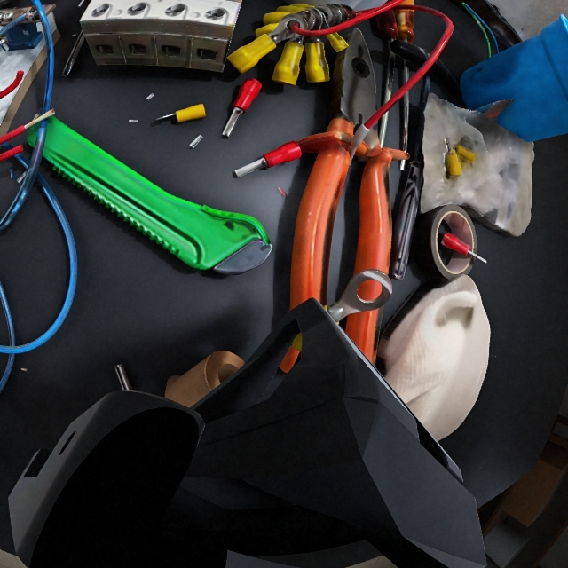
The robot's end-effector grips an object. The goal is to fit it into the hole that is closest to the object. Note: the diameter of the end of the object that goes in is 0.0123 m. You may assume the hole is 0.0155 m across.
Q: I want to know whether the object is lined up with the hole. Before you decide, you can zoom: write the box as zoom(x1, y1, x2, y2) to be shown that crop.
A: zoom(210, 240, 410, 440)
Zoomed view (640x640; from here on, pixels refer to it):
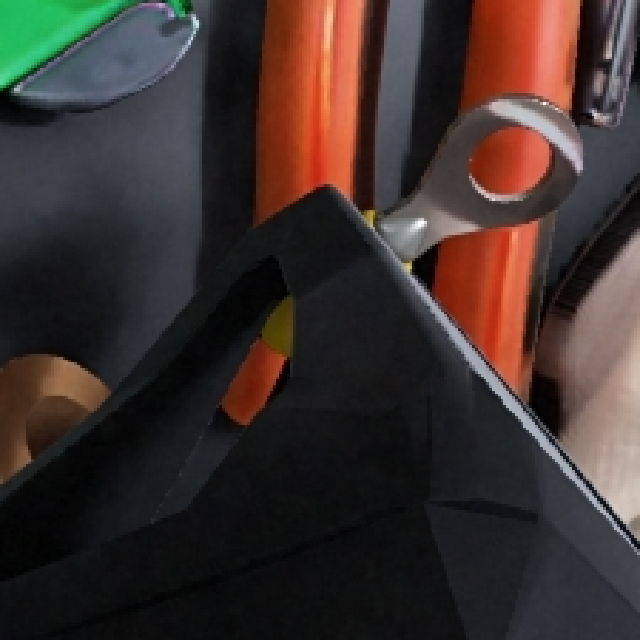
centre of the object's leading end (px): (269, 316)

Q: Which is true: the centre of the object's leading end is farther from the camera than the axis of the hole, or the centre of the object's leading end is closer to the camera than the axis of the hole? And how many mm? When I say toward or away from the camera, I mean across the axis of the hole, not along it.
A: farther, 9.9 mm
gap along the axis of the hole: 31.7 mm
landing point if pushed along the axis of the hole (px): (108, 417)

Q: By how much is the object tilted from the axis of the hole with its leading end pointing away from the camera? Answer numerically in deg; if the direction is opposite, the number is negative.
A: -3

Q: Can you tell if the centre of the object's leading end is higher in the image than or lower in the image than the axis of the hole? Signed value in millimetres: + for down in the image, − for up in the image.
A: -0.9

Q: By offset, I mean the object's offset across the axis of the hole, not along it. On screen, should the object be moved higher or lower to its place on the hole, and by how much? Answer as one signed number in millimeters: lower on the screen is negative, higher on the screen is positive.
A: -0.9 mm
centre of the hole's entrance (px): (71, 446)
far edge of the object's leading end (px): (286, 305)
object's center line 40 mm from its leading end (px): (537, 144)
